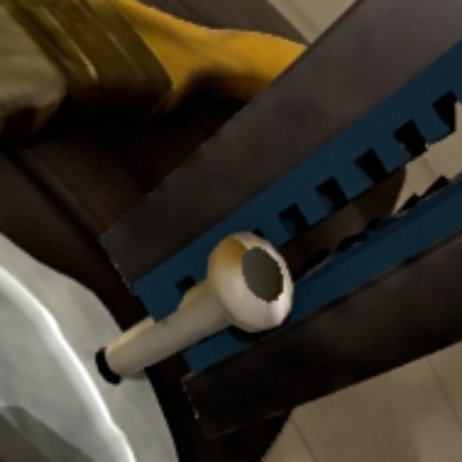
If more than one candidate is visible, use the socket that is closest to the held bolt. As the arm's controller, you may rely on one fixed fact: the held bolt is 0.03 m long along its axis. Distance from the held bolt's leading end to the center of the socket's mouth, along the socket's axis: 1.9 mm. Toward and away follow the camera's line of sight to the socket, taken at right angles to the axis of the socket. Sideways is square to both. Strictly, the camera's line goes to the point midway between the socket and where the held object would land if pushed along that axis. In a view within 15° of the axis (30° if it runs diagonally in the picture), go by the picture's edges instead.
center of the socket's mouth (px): (111, 365)
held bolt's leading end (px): (119, 358)
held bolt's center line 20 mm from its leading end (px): (202, 310)
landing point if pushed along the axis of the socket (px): (110, 365)
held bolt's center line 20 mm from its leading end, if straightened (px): (232, 275)
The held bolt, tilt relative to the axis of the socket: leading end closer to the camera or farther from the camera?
farther
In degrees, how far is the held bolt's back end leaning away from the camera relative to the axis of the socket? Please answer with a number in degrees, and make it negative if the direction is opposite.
-18
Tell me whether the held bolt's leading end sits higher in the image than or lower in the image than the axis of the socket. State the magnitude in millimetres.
0.1 mm higher
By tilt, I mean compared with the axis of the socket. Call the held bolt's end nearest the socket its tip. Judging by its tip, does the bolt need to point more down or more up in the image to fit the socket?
down
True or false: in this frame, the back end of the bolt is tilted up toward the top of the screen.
False
